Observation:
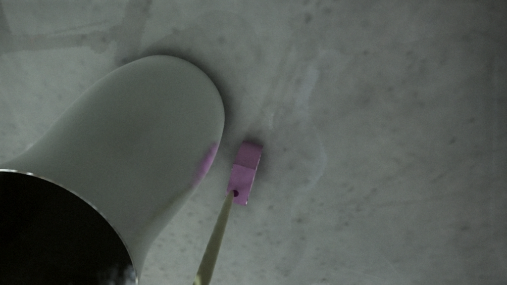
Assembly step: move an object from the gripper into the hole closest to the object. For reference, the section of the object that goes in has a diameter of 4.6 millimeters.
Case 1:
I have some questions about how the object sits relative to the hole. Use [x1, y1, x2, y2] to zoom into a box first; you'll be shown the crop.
[180, 150, 280, 250]
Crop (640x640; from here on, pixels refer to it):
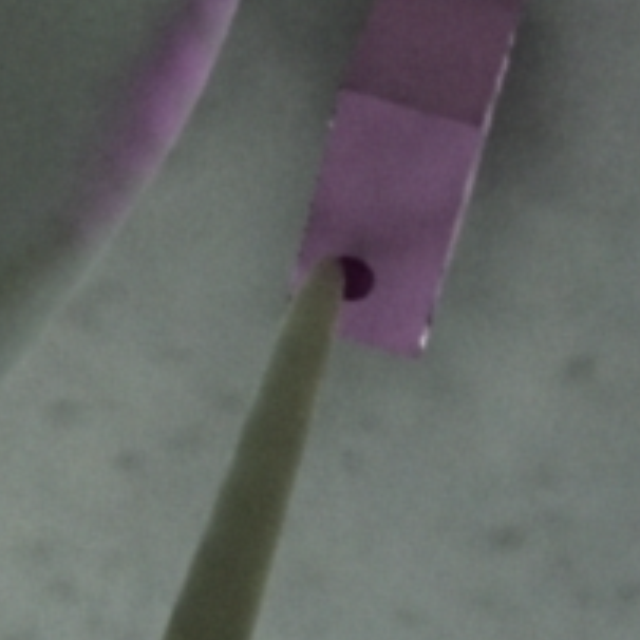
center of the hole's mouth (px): (349, 278)
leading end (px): (330, 264)
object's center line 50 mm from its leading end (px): (274, 433)
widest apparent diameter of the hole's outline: 52 px
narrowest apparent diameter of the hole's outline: 43 px
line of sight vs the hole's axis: 34.0°
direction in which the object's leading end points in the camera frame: [0.05, -0.18, 0.98]
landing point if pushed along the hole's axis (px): (333, 254)

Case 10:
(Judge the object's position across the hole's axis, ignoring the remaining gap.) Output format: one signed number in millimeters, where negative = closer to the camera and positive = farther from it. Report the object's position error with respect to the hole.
-2

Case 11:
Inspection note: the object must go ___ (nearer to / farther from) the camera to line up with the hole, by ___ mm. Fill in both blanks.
Farther from, 2 mm

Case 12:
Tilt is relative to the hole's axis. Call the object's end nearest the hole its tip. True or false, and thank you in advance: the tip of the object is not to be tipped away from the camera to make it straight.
True

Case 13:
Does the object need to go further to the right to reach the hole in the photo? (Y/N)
Y

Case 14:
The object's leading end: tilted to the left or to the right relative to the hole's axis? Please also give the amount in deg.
left, 0.9°

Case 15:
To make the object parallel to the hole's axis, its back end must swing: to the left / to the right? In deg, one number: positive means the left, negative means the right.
0.9
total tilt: 16.6°
